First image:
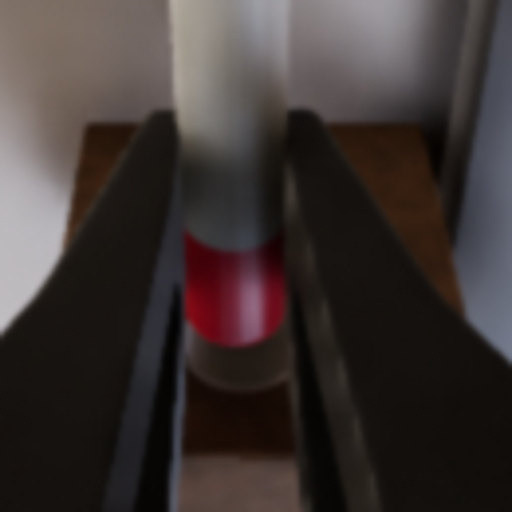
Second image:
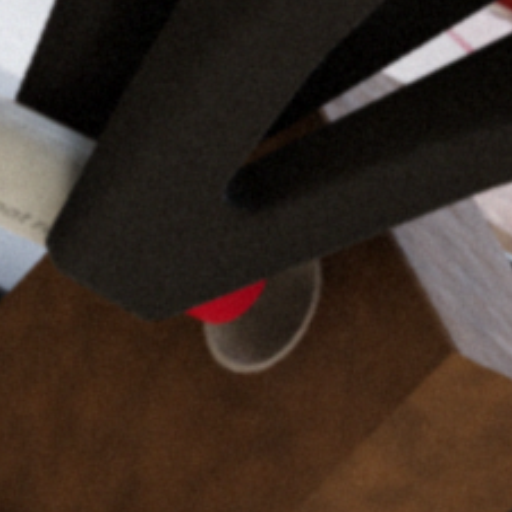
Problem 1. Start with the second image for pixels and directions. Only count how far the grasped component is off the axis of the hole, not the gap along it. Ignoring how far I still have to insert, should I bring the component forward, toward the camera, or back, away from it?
I should bring it back.
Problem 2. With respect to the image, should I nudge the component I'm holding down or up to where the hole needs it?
down
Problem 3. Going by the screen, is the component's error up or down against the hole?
The error is up on the screen.
